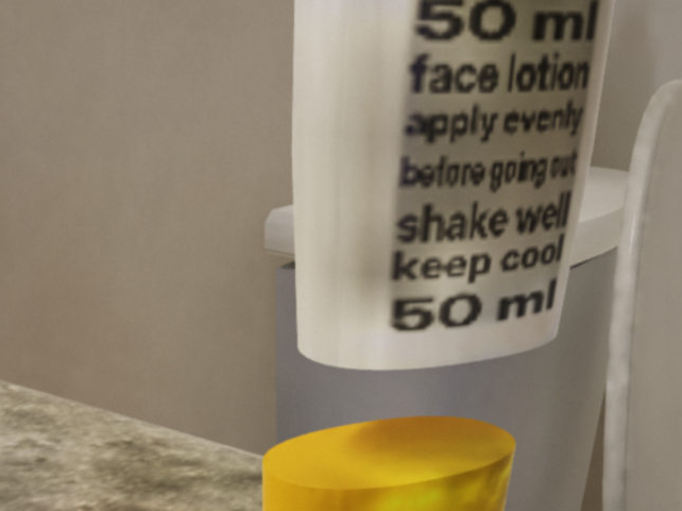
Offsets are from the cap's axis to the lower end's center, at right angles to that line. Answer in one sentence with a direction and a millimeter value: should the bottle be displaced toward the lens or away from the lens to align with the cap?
It should be displaced 2 mm toward the lens.
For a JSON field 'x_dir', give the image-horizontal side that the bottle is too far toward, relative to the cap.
right
